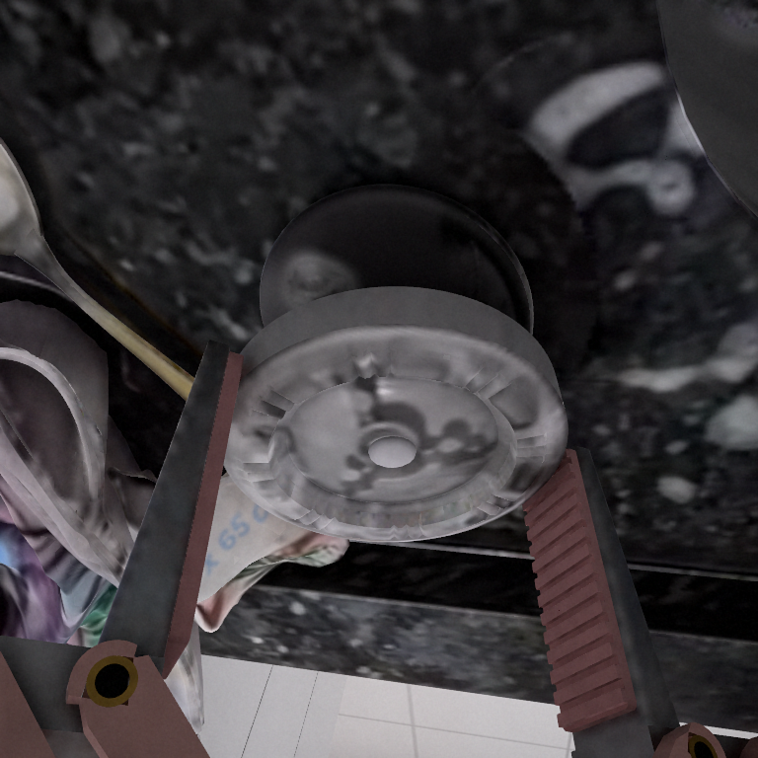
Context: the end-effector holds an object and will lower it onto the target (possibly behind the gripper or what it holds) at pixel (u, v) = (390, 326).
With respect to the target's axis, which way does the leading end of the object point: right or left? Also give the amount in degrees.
left, 13°
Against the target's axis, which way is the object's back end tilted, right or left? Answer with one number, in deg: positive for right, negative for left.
13
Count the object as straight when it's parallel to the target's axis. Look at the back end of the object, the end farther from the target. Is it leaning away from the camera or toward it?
Away
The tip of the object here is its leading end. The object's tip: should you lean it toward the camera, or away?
away
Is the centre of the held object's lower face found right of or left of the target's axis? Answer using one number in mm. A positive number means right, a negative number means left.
6.5
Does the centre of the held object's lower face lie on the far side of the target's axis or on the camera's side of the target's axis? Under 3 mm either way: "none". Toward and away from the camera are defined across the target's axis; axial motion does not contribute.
far side
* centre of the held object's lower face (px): (391, 415)
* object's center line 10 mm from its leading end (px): (392, 448)
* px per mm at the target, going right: 4.0
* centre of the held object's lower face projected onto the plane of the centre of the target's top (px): (404, 367)
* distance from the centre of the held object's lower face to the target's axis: 12.6 mm
